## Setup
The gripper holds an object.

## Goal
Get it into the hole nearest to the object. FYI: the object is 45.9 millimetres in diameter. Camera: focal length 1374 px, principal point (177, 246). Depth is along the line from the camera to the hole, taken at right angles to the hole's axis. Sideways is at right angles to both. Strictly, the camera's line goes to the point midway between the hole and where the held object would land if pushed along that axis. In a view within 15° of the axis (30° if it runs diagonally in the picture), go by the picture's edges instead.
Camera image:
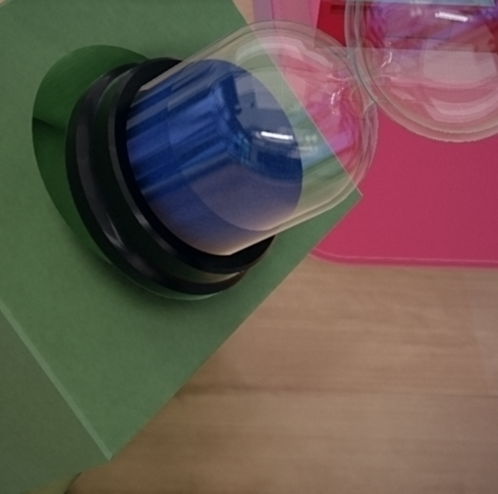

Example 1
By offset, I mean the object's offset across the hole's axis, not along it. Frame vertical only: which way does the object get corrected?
Toward the top

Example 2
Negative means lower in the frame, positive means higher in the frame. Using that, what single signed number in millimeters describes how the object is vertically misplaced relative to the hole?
-6 mm

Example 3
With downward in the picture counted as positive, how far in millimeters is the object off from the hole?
+6 mm
